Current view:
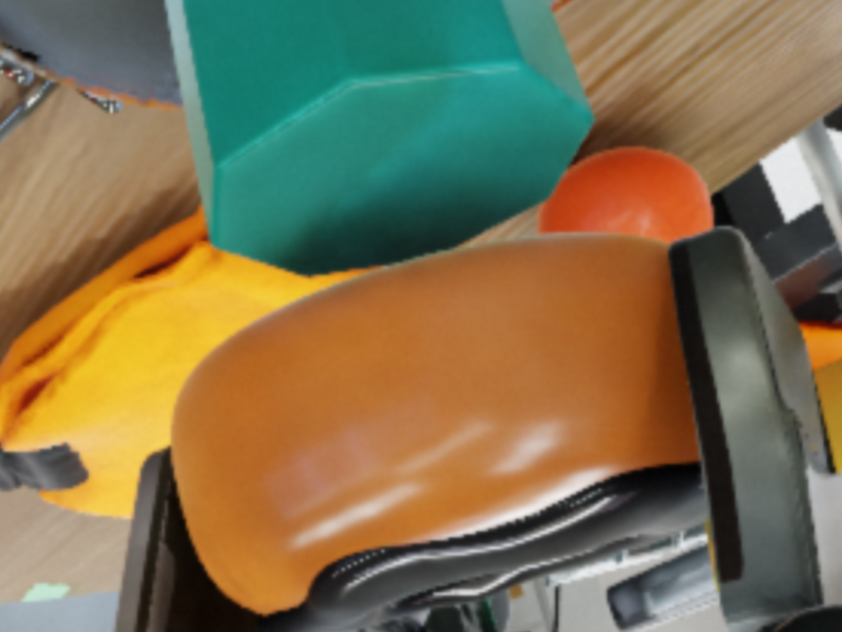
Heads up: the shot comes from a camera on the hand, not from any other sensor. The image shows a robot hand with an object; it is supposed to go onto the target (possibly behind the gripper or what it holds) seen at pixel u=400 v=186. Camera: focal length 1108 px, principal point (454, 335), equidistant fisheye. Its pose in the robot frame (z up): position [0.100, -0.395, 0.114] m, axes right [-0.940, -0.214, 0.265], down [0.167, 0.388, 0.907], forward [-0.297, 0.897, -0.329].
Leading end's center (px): (433, 327)
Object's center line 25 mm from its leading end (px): (491, 554)
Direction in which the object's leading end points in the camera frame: [-0.24, -0.94, 0.25]
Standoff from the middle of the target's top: 10 mm
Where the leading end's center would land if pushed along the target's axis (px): (410, 247)

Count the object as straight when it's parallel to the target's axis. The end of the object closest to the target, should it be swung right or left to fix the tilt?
It should be swung left.

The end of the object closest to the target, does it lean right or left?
It leans right.

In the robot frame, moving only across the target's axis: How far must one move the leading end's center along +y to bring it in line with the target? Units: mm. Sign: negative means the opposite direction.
-14

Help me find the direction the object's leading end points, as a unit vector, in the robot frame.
[0.00, -0.09, -1.00]

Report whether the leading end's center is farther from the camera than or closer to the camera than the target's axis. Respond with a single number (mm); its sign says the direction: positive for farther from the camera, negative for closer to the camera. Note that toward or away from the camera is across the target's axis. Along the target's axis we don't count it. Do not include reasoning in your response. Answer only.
15

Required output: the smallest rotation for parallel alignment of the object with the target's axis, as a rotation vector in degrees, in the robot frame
[5, 0, 0]

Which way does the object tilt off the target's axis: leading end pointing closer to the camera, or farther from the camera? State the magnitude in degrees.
Closer, 5°
